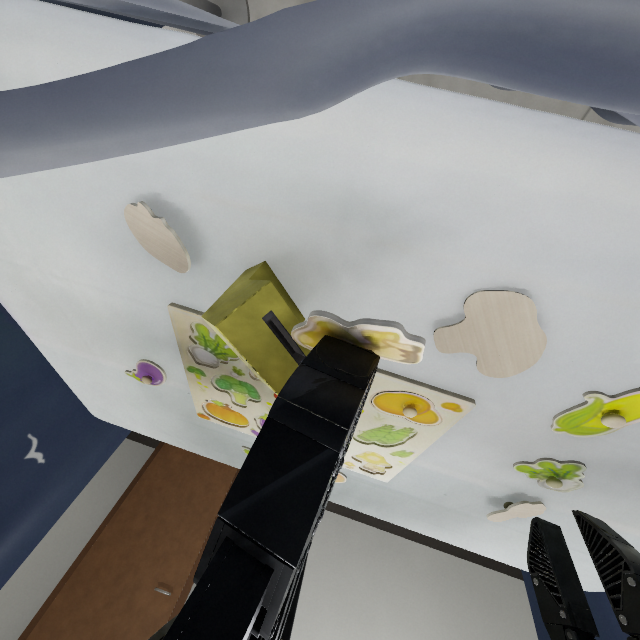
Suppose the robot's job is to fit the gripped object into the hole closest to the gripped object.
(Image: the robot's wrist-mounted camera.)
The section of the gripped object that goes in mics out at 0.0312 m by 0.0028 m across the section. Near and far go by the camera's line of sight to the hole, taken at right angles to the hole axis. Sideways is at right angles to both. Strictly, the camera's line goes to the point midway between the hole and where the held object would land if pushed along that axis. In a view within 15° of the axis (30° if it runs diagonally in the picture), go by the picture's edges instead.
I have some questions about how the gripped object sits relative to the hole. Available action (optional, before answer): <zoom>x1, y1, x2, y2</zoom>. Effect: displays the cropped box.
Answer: <zoom>170, 240, 460, 530</zoom>
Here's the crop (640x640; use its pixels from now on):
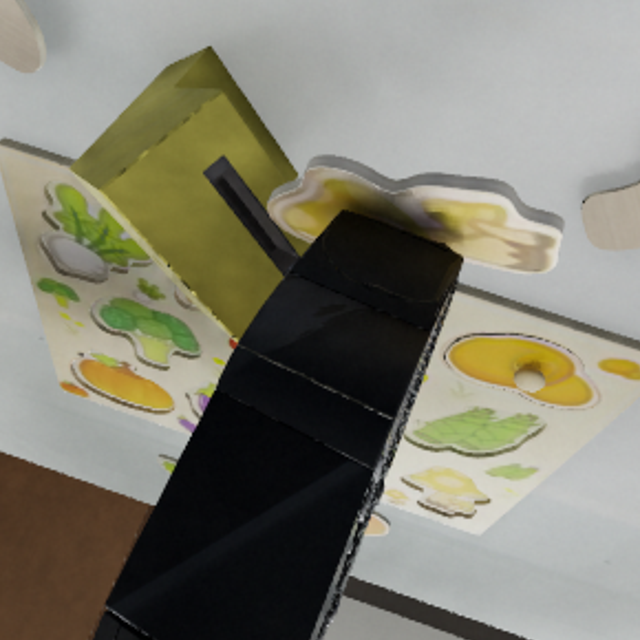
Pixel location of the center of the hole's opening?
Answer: (258, 221)
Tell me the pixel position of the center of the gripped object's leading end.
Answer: (283, 223)
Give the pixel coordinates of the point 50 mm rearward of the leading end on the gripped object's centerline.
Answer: (467, 223)
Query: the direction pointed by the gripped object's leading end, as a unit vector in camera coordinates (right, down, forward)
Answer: [-0.76, 0.05, 0.65]
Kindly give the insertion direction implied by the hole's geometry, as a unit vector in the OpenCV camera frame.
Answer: [-0.56, -0.14, 0.82]
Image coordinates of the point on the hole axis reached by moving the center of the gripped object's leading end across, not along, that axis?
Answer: (282, 233)
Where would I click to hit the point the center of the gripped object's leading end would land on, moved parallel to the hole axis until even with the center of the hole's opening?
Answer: (258, 213)
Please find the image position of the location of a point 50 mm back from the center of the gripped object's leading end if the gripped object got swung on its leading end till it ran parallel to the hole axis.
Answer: (422, 283)
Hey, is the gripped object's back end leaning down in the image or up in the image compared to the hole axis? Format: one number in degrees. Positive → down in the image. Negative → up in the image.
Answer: -16
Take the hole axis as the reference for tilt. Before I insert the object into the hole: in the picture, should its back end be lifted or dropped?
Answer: Dropped
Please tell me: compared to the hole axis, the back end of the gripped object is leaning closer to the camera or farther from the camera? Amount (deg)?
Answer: farther, 10°
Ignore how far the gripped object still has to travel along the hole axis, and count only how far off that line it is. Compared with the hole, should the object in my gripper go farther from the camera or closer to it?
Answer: It should go farther from the camera.
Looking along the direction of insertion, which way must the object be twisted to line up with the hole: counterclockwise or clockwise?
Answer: clockwise
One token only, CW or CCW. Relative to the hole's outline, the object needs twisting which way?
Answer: CW
